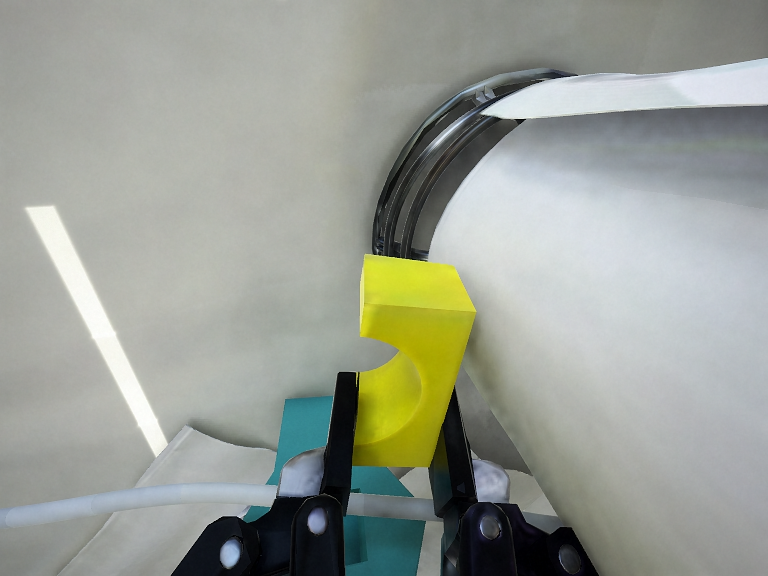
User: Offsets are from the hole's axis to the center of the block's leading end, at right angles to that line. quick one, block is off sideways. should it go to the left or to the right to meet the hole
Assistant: to the left
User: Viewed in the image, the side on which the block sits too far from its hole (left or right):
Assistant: Right
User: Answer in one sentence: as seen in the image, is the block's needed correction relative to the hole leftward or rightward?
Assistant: Its needed correction is leftward.
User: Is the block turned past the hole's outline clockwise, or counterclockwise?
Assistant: clockwise
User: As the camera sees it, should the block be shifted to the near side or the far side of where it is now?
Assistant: the far side
